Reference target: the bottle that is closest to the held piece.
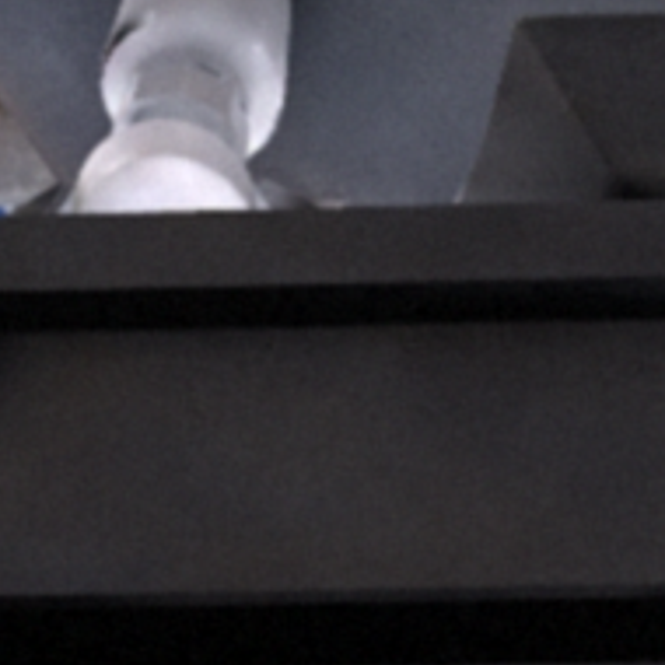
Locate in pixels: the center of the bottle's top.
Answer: [177, 150]
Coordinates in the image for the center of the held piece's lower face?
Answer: [164, 203]
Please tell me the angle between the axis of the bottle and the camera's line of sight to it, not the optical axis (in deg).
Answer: 42°
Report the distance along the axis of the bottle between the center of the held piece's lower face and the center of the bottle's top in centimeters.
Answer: 1.16 cm
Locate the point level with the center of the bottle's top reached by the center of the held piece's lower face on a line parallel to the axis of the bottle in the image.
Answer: [175, 147]
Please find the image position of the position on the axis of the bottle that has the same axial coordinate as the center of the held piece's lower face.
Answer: [166, 206]
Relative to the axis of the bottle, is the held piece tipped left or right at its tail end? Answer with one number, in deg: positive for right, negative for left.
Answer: 7
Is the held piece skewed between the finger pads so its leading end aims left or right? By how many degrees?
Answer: Can't tell exactly from this view: probably between 50° left and 15° right. I'd look again from closer, or from another side.
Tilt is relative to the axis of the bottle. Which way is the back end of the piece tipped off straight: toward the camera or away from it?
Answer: The back end is tipped toward the camera.
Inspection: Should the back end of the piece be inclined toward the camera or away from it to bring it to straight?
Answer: The back end should be inclined 14° away from the camera.
